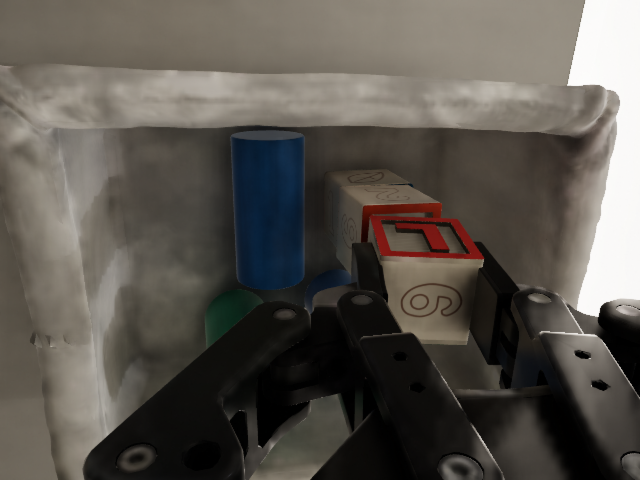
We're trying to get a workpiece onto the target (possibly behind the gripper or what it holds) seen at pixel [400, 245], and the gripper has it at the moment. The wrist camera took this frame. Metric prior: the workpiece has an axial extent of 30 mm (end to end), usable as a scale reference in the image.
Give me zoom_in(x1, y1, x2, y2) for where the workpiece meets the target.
zoom_in(310, 130, 510, 330)
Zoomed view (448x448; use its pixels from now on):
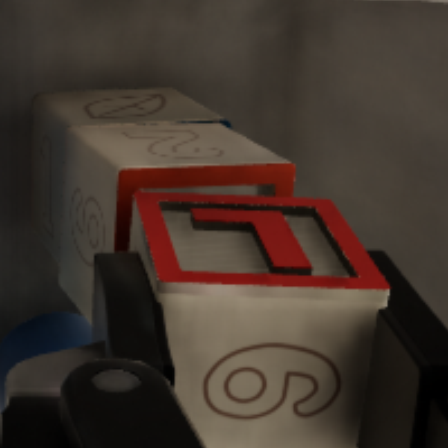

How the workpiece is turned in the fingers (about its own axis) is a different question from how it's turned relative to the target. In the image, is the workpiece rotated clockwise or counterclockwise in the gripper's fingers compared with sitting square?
clockwise

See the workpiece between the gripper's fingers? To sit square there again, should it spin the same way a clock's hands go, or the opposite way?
It should spin the opposite way to a clock's hands, by 3°.

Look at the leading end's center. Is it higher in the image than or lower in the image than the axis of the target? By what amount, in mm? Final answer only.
Lower, 1.9 mm

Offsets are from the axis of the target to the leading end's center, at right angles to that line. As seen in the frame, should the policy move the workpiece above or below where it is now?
Above

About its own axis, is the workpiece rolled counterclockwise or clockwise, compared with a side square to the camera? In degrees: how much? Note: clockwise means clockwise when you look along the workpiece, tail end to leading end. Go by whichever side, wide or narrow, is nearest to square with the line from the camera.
Clockwise, 24 degrees

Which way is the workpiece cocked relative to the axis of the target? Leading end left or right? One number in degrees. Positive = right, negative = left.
13

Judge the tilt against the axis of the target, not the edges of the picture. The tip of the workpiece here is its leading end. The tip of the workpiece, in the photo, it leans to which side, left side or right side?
right

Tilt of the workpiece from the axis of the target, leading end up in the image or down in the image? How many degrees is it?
Up, 6 degrees

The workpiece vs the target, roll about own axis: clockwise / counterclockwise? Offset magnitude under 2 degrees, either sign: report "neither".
neither
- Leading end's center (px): [220, 283]
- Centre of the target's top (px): [202, 258]
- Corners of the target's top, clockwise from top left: [118, 168], [297, 162], [278, 339], [107, 351]
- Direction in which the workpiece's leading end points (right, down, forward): [-0.01, -0.42, 0.91]
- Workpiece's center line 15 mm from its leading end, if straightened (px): [261, 320]
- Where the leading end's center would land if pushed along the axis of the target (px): [204, 268]
